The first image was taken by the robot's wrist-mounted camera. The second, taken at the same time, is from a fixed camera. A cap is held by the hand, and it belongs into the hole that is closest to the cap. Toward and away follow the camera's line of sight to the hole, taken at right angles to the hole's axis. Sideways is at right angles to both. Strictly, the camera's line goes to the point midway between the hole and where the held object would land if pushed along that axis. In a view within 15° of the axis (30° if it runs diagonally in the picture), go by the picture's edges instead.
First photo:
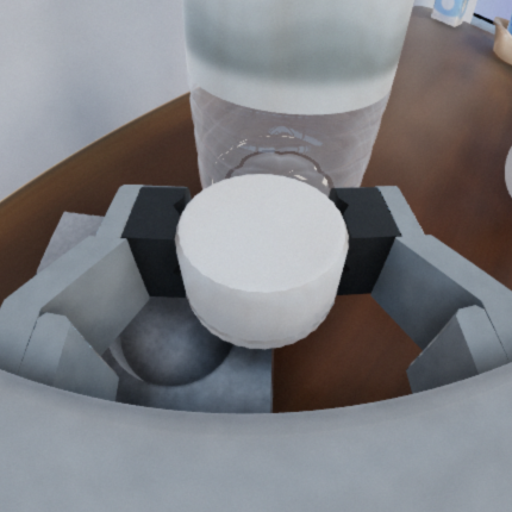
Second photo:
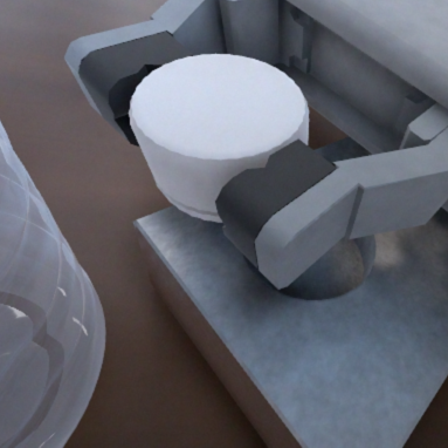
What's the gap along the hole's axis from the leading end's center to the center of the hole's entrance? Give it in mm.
9.3 mm
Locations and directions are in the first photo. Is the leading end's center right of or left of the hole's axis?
Right
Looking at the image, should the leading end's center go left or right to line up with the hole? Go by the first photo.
Left
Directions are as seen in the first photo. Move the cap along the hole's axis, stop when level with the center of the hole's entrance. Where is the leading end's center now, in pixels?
(260, 300)
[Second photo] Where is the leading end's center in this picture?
(236, 164)
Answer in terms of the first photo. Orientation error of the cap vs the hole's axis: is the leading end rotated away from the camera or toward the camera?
Toward
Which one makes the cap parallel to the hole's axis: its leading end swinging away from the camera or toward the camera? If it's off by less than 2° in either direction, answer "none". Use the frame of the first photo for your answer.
Away
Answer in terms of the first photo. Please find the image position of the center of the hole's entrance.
(168, 318)
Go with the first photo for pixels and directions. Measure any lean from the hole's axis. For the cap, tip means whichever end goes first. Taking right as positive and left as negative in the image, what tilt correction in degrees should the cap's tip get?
3°
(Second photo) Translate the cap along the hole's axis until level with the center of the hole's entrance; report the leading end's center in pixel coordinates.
(235, 191)
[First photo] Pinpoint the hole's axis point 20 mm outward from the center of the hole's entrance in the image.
(143, 280)
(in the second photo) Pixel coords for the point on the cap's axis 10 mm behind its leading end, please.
(230, 132)
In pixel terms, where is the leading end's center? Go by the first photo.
(261, 283)
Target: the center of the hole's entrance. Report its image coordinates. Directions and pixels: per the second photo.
(312, 236)
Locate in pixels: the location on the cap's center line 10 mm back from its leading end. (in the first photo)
(261, 252)
